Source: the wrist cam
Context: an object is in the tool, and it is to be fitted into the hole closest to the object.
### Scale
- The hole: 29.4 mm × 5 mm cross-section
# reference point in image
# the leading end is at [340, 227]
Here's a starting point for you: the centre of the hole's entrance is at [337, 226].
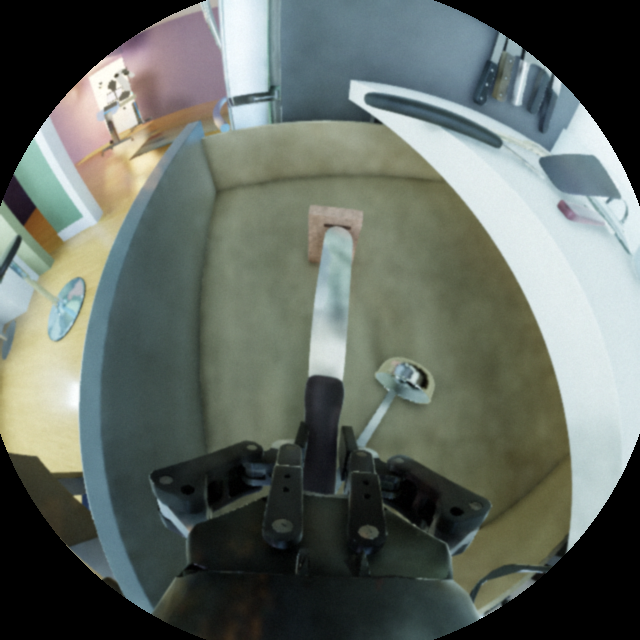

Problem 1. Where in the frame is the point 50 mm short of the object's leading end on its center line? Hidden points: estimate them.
[336, 263]
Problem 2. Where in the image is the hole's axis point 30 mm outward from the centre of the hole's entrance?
[336, 247]
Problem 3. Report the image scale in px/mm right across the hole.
1.0
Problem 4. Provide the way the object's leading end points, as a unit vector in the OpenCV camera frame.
[0.12, -0.90, 0.43]
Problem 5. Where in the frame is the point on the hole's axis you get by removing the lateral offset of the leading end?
[337, 228]
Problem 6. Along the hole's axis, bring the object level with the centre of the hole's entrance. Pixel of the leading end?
[340, 225]
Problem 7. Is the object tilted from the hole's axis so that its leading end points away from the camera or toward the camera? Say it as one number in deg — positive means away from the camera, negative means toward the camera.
0
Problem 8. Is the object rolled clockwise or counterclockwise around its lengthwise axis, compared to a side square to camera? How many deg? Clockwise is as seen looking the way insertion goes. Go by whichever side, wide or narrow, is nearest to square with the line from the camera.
clockwise, 12°
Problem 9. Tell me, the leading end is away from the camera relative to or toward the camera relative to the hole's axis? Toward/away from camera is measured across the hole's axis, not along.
toward
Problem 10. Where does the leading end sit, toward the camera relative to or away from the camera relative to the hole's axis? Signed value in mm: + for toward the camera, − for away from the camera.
2.6
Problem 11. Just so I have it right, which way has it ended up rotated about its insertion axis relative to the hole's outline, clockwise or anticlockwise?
Clockwise
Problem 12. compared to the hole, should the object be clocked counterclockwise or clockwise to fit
counterclockwise
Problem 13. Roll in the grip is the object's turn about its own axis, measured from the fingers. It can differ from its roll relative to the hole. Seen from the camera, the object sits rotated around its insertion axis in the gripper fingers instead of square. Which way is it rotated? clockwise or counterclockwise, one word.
clockwise
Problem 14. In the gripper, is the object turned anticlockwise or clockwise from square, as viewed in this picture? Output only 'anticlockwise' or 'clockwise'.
clockwise
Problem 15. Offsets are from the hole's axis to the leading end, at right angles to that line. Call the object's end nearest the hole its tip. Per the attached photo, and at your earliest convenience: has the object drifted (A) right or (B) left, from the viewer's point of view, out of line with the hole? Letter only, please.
A
